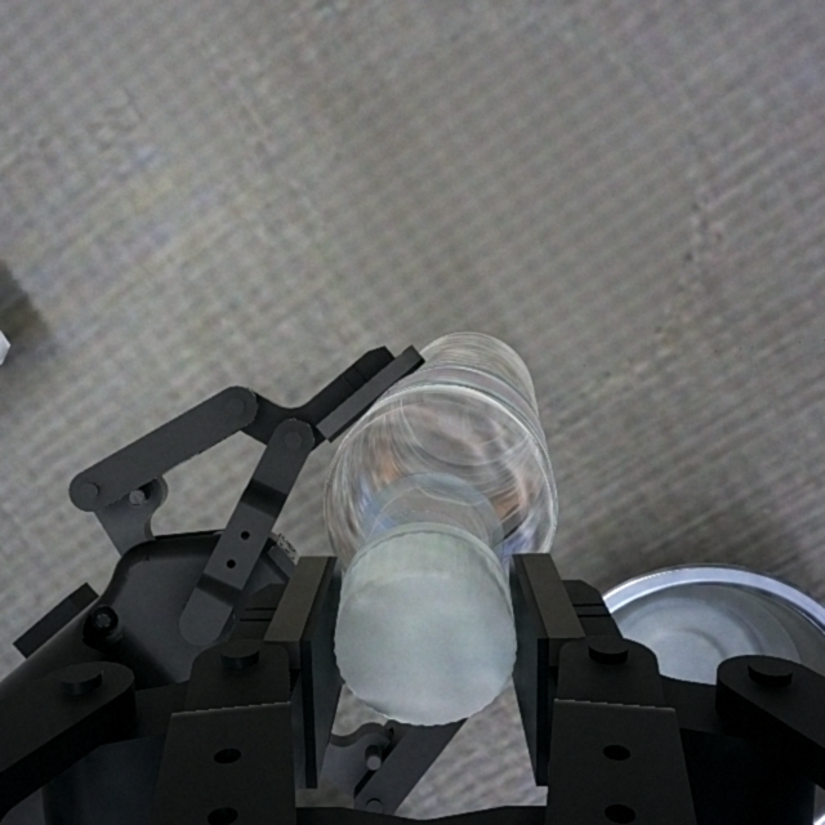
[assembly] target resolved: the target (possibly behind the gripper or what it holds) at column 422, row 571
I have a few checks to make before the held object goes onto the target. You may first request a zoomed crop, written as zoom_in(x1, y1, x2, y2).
zoom_in(290, 440, 620, 770)
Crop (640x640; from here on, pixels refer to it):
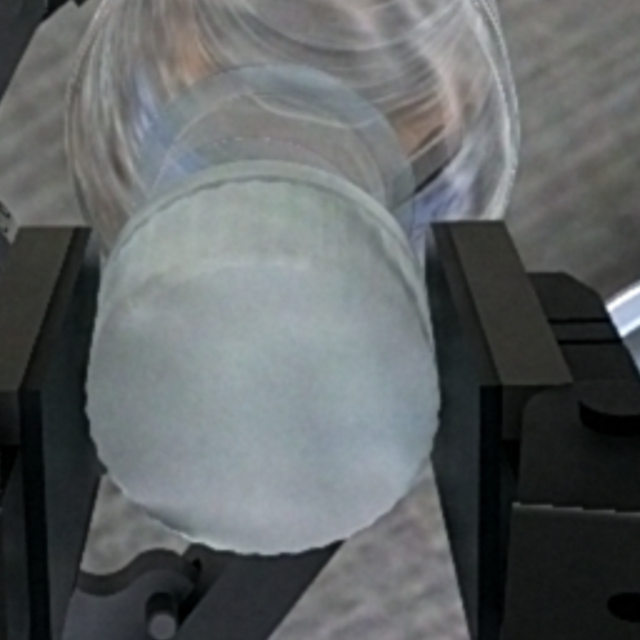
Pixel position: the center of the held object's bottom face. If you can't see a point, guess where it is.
[262, 310]
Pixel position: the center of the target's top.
[257, 255]
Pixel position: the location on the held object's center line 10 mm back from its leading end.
[261, 371]
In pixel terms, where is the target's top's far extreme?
[232, 369]
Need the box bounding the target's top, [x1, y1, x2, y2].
[134, 136, 382, 371]
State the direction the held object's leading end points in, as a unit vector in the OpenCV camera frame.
[0.03, -0.32, 0.95]
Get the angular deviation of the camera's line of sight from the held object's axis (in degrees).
31
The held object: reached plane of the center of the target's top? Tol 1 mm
No
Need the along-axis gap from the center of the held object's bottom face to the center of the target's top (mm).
14.2
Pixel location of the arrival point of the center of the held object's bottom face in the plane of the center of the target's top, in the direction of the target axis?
[274, 255]
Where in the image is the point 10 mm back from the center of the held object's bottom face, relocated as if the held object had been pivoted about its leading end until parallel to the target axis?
[253, 355]
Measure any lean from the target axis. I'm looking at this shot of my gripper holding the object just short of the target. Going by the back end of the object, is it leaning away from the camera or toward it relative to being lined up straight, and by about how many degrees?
Away from the camera, 7°
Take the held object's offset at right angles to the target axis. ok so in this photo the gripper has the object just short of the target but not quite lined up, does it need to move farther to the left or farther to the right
farther to the left
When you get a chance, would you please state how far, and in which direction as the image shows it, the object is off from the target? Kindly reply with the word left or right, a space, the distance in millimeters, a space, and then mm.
right 1.6 mm
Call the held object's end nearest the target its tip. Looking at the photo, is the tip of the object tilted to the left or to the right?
To the left.
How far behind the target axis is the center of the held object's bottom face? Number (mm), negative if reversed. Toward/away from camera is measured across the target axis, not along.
-0.4
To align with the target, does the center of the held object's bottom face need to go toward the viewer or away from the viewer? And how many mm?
0.4 mm away
